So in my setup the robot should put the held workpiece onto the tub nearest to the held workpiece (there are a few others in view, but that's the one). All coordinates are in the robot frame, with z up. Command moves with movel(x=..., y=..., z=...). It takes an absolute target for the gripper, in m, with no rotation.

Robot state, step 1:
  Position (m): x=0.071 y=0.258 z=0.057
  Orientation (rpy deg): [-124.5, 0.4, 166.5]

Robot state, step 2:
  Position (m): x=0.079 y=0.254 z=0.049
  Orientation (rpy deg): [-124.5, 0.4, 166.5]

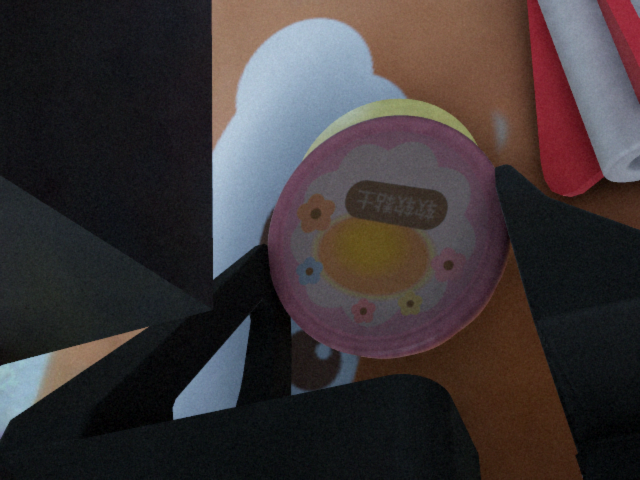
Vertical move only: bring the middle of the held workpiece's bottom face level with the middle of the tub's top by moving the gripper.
movel(x=0.079, y=0.254, z=0.043)
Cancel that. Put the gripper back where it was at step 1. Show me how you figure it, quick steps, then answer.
Now at x=0.079 y=0.254 z=0.049
Move by x=-0.008 y=0.004 z=0.008
x: 0.079 - 0.008 = 0.071
y: 0.254 + 0.004 = 0.258
z: 0.049 + 0.008 = 0.057
Answer: movel(x=0.071, y=0.258, z=0.057)
